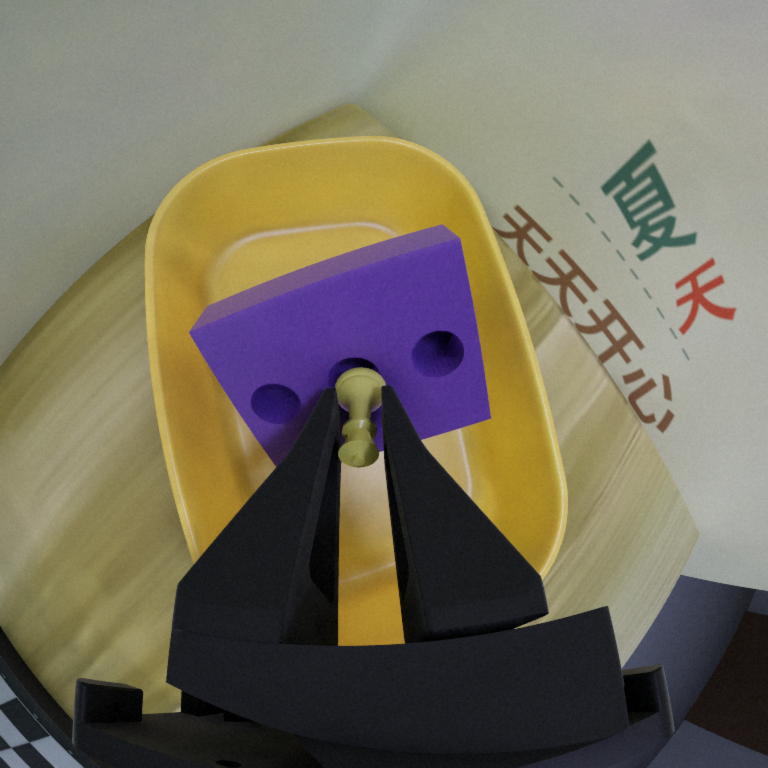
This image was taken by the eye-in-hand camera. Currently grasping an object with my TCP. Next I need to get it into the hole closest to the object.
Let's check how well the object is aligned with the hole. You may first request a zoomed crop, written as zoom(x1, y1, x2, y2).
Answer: zoom(300, 320, 470, 490)
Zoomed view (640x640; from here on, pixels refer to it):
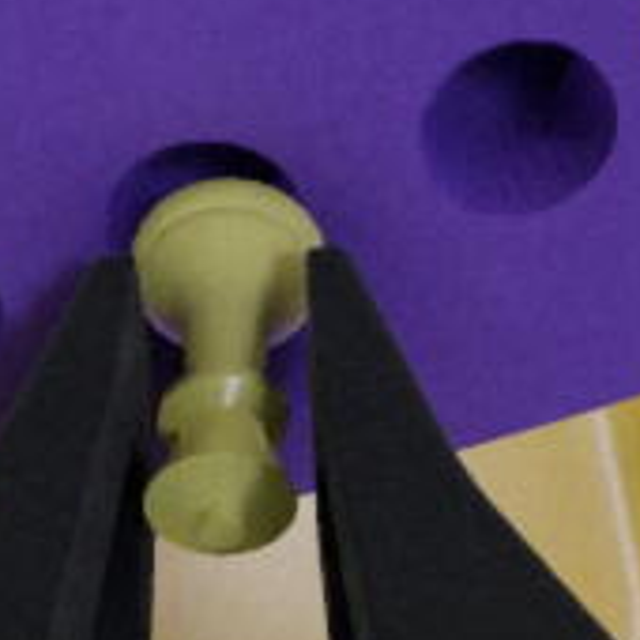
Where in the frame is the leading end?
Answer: (228, 255)
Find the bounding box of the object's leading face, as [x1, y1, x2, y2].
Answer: [132, 175, 324, 328]
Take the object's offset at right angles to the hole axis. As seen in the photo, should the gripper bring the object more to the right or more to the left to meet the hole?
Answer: It should bring it more to the left.
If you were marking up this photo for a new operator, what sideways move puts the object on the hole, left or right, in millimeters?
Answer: Left, 2.0 mm
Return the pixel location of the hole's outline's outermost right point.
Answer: (305, 218)
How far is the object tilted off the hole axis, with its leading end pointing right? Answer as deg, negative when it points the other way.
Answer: 3.5
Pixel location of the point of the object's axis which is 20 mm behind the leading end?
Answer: (228, 404)
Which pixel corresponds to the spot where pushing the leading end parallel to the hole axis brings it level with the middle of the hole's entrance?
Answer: (227, 242)
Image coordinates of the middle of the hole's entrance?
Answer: (203, 227)
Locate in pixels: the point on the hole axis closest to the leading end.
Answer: (204, 239)
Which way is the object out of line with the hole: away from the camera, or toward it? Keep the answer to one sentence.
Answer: It is out of line away from the camera.
